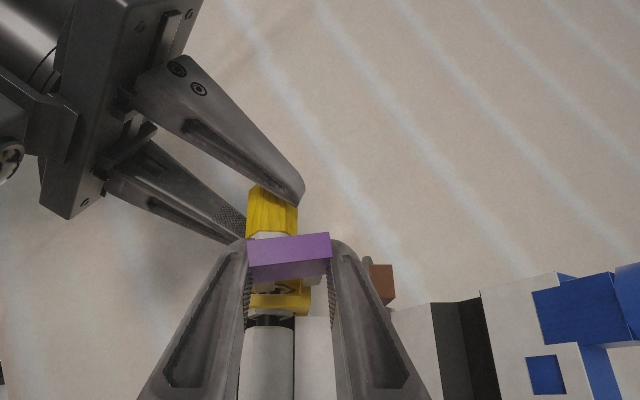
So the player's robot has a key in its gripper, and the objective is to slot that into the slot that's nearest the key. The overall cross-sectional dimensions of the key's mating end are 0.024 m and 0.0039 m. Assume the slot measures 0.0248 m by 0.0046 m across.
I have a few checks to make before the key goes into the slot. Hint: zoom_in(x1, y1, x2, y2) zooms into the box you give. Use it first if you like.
zoom_in(210, 200, 370, 360)
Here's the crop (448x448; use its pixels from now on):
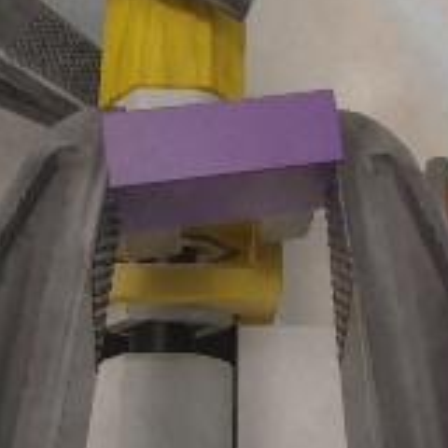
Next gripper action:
Twist the key 8 deg clockwise, as seen from its tail end. Move the key 6.9 mm left. Then push it straight in.
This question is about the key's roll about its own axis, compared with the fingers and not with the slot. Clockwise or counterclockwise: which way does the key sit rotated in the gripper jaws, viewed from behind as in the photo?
Counterclockwise
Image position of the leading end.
[215, 240]
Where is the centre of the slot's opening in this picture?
[164, 243]
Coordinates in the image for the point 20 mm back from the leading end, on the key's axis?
[218, 199]
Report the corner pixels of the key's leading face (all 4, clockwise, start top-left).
[131, 241], [295, 220], [298, 240], [132, 261]
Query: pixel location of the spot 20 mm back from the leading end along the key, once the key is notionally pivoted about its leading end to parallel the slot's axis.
[218, 198]
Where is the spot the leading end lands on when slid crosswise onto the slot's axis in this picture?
[164, 241]
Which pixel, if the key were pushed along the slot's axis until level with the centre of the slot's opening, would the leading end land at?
[215, 242]
